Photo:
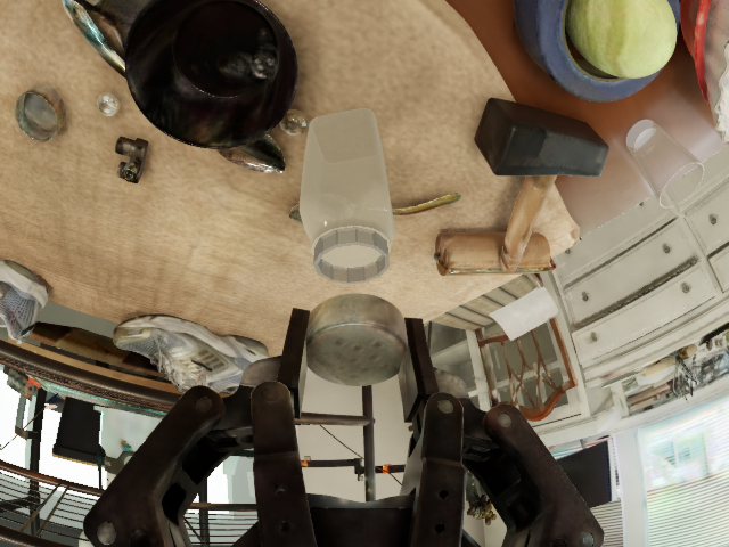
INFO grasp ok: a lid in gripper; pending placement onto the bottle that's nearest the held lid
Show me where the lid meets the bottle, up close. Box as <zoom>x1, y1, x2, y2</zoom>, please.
<zoom>220, 190, 430, 400</zoom>
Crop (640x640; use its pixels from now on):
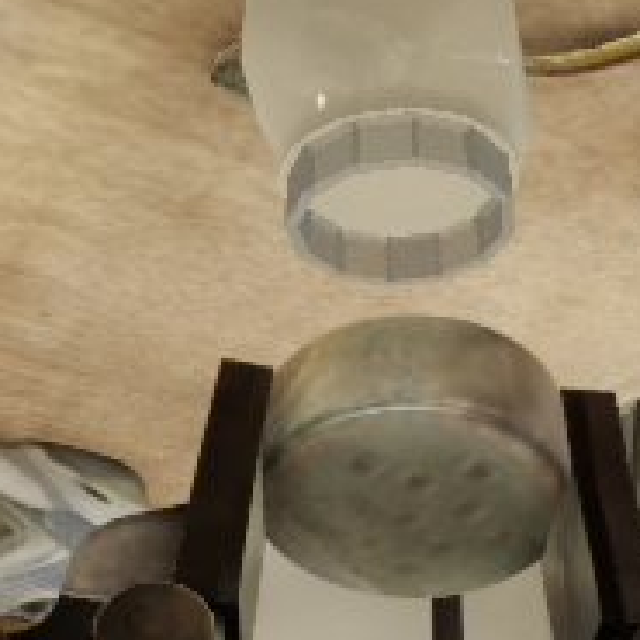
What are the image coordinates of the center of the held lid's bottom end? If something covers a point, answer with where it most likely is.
(412, 423)
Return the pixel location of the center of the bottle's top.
(401, 229)
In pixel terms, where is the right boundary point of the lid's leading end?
(563, 418)
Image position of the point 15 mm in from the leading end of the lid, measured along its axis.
(412, 510)
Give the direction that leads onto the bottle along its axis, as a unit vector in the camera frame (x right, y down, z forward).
[-0.07, -0.85, 0.52]
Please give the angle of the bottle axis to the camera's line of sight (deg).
57°
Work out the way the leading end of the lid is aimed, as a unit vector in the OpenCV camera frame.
[-0.02, -0.59, 0.80]
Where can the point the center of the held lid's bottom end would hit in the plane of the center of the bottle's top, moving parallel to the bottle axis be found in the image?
(400, 223)
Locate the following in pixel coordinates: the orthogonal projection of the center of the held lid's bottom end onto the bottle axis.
(412, 427)
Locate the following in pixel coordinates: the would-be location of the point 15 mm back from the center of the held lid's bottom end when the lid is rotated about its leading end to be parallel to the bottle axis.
(418, 530)
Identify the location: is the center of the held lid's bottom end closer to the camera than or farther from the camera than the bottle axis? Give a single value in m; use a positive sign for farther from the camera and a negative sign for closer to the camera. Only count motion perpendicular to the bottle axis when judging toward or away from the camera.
-0.0016
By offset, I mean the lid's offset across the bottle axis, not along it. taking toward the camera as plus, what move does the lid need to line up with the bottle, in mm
-1.6 mm
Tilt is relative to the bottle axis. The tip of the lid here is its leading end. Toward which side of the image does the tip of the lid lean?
Right
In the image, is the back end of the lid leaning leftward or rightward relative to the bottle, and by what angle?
Leftward, 3°
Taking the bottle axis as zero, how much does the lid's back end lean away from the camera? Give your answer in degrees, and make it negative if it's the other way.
-22
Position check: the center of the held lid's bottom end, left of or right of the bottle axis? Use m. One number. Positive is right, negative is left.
-0.0001
